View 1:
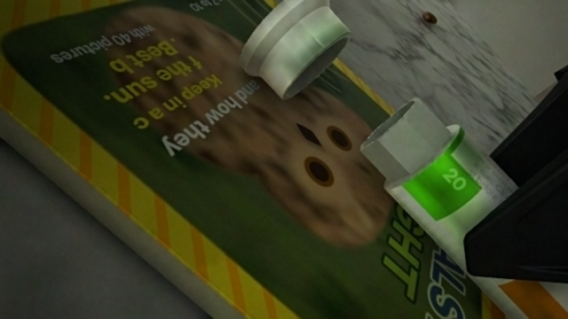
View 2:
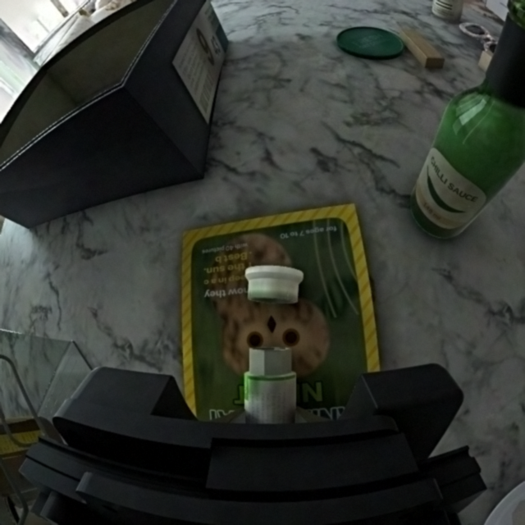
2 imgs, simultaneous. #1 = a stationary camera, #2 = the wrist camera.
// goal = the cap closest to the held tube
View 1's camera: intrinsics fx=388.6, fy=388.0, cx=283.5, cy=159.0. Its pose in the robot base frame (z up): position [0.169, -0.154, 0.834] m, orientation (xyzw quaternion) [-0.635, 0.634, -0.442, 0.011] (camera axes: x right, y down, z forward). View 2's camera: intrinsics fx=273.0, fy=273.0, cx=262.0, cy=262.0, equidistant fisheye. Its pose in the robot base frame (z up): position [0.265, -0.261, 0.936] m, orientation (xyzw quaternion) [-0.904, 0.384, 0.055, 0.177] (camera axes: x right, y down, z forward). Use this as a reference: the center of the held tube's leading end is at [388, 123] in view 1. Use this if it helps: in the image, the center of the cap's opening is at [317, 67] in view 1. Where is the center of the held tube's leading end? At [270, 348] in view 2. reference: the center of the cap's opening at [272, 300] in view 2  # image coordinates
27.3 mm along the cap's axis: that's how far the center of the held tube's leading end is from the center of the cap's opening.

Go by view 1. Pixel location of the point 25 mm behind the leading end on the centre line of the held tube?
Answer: [444, 183]
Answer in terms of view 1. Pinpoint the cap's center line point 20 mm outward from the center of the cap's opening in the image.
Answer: [360, 115]
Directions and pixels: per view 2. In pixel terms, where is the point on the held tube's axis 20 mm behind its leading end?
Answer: [270, 383]
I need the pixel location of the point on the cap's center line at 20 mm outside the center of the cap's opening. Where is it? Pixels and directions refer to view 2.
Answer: [270, 335]
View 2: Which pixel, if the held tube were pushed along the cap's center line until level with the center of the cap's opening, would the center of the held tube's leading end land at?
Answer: [273, 300]
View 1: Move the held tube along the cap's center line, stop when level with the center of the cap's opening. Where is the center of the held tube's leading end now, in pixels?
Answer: [327, 57]
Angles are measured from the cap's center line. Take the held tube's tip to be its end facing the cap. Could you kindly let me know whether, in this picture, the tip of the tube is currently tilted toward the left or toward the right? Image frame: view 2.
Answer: The tip is tilted toward the left.
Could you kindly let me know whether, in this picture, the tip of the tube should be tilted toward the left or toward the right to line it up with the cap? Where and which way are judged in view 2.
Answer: The tip should be tilted toward the right.
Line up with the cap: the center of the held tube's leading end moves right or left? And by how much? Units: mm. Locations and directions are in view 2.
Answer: 0.5 mm left
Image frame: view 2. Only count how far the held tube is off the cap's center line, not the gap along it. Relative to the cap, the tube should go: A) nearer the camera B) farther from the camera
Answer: B
